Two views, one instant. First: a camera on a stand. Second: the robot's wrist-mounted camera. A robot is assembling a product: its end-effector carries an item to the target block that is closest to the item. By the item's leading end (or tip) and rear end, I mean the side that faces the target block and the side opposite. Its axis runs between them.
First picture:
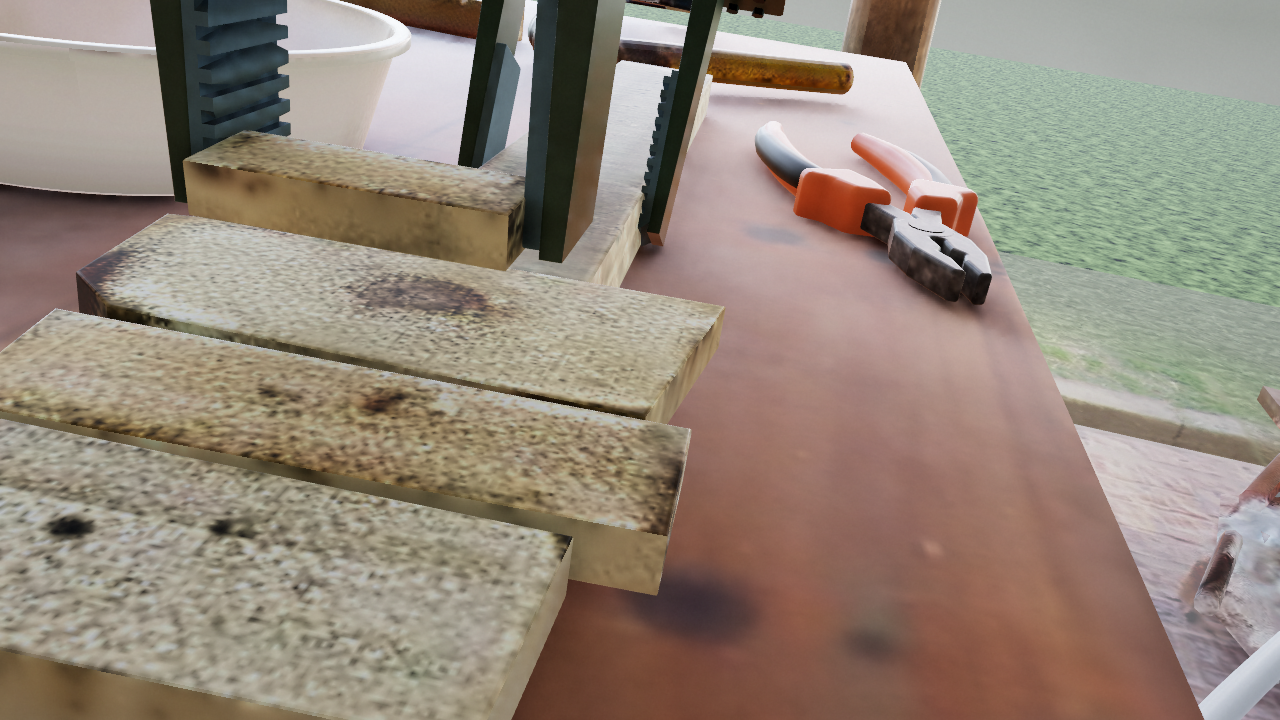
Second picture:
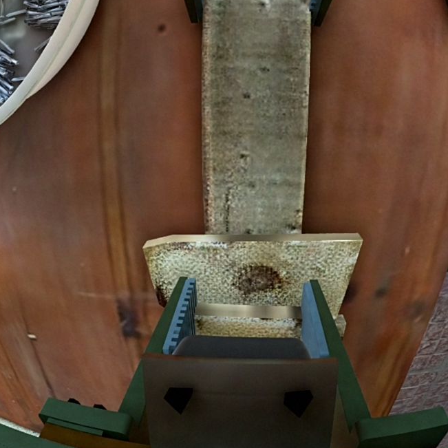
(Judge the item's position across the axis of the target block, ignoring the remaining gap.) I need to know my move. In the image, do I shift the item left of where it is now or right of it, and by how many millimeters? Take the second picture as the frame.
Right of it, 3 mm

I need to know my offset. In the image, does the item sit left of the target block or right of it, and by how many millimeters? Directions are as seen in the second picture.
Left of it, 3 mm

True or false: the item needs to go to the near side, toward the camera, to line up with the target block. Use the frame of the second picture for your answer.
True

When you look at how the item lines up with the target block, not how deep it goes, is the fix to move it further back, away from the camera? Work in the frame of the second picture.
No

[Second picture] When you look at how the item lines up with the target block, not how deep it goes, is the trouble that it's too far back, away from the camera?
Yes

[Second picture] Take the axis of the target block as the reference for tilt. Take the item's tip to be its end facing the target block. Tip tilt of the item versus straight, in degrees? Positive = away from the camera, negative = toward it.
-5°

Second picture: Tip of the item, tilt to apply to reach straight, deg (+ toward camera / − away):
-5°
